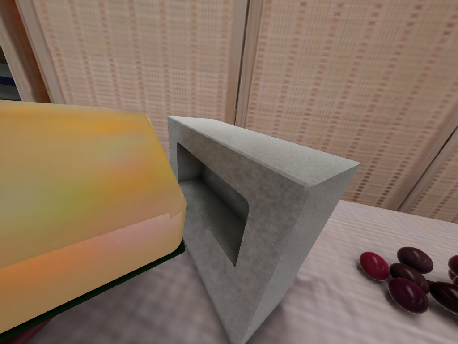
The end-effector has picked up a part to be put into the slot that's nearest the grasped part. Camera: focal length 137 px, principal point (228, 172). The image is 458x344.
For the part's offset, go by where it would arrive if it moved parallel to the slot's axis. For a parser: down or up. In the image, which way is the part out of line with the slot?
up
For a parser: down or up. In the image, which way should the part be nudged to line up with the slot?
down
